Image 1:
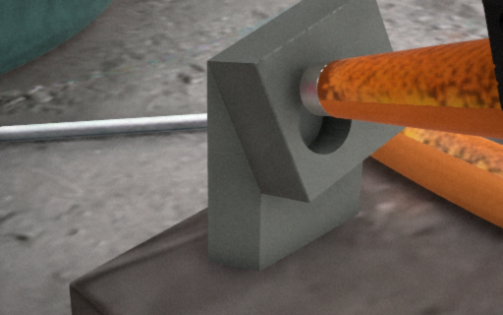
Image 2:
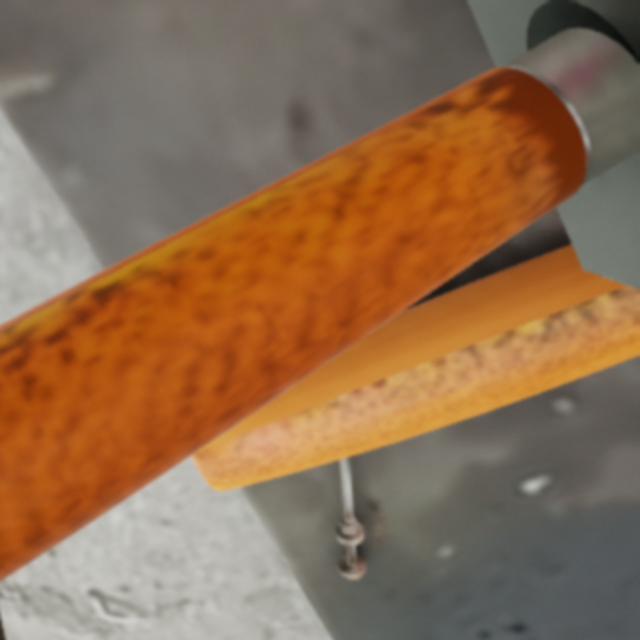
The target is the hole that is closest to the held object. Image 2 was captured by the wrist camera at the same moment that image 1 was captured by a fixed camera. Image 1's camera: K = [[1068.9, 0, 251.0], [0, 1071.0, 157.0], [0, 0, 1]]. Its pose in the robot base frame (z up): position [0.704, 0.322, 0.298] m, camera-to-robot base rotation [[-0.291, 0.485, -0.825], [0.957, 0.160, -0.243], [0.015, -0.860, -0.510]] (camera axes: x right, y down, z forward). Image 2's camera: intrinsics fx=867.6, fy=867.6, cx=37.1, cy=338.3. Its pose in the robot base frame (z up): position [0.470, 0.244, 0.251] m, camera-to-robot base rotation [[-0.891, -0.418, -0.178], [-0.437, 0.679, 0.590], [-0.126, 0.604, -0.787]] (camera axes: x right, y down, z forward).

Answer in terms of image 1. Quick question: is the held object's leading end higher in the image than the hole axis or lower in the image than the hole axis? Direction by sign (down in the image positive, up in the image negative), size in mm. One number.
-10
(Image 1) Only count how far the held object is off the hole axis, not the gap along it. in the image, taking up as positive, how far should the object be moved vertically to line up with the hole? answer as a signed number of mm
-10 mm
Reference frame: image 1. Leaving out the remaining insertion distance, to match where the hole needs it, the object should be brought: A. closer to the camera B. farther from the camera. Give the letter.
B
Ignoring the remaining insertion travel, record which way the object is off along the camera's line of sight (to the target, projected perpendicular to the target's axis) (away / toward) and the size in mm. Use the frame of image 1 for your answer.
Toward, 9 mm
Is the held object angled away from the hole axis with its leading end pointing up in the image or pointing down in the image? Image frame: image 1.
down
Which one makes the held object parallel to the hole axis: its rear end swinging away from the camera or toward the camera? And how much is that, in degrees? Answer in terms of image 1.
away, 4°
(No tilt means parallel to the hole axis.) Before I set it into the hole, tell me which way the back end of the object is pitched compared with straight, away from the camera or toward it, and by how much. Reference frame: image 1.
Toward the camera by 4°
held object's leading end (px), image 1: x=318, y=88
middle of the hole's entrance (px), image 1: x=325, y=119
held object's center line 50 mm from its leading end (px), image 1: x=425, y=88
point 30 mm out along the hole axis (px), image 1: x=389, y=125
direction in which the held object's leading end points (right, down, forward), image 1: [-0.56, -0.05, 0.83]
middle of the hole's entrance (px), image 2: x=586, y=78
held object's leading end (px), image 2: x=608, y=86
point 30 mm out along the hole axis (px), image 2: x=390, y=196
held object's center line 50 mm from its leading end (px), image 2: x=254, y=296
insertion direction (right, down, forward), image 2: [0.85, -0.52, -0.12]
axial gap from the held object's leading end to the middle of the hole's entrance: 5 mm
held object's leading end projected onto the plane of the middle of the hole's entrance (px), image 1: x=307, y=88
